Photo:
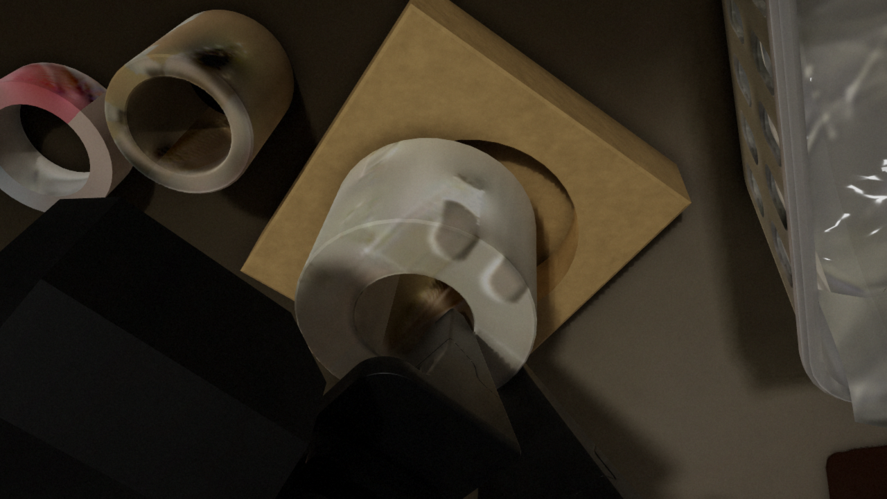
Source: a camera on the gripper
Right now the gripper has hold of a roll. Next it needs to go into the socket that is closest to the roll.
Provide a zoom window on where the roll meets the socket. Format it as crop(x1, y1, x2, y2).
crop(120, 0, 560, 440)
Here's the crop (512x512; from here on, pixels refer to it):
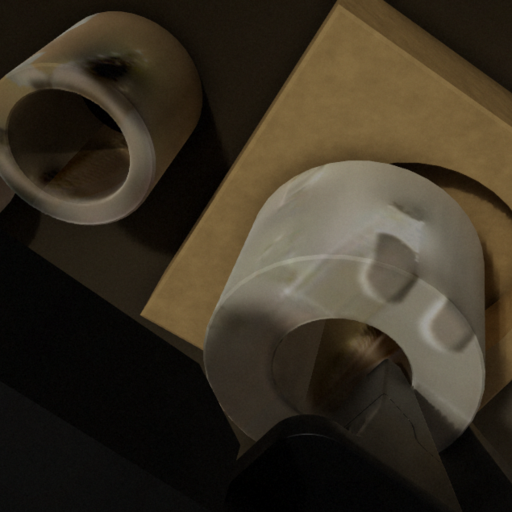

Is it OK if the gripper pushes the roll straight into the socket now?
Not yet. Shift the roll 12 mm to the right and 4 mm away from the viewer. Then guide it straight in.

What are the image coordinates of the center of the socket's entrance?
(409, 274)

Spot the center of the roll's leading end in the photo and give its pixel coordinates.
(364, 268)

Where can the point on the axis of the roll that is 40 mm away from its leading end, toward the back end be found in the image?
(343, 370)

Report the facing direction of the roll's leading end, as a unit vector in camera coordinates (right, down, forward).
[0.10, -0.56, 0.82]

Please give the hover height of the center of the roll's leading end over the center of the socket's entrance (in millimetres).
7 mm

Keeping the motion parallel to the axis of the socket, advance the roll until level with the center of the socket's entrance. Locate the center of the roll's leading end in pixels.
(367, 254)

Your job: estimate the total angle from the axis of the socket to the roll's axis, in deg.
1 degree
